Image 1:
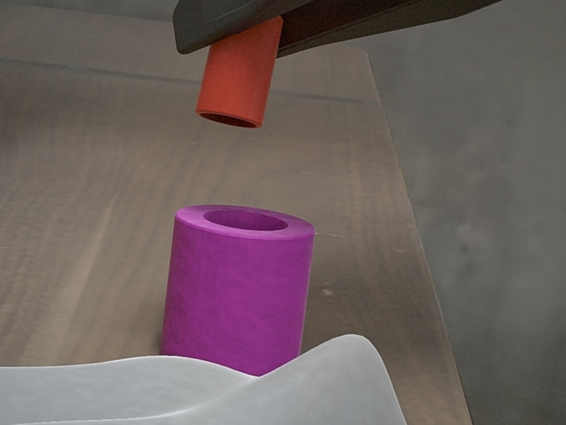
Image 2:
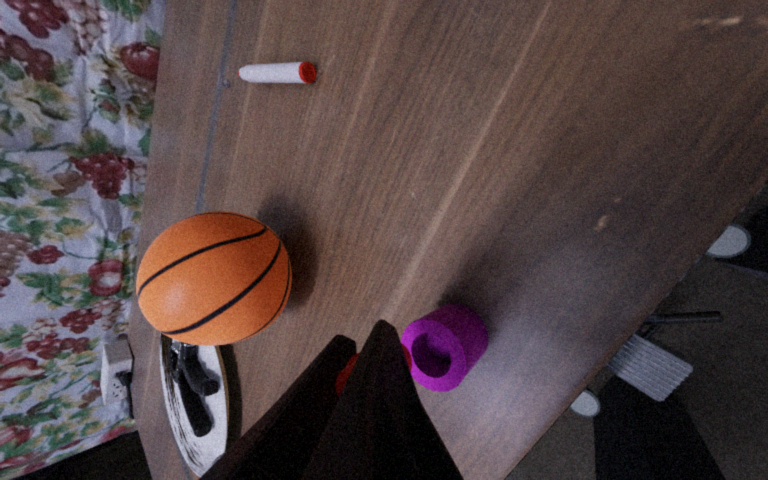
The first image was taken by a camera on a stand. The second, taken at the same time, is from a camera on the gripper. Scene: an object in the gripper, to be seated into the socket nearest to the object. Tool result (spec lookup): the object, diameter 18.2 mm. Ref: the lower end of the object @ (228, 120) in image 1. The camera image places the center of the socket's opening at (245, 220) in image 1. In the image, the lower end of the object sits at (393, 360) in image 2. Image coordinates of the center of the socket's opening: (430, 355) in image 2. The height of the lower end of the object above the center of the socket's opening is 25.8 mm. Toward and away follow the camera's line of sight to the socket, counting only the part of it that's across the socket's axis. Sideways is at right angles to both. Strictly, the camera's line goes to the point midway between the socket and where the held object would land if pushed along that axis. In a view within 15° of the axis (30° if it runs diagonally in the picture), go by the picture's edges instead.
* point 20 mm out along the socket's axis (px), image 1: (254, 146)
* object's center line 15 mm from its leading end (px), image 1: (240, 65)
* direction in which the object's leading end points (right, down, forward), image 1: [-0.21, 0.97, -0.11]
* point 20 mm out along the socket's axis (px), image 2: (410, 371)
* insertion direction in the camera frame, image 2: [0.59, -0.03, 0.80]
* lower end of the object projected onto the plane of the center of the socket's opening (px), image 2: (420, 342)
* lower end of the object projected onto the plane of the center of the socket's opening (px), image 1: (217, 215)
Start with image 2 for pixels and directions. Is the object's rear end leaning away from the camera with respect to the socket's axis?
no
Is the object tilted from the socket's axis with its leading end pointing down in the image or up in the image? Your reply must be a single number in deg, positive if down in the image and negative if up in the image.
0
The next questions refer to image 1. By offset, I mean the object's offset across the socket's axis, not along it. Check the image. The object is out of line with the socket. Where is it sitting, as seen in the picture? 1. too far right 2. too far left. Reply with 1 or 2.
2
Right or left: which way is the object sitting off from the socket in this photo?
left
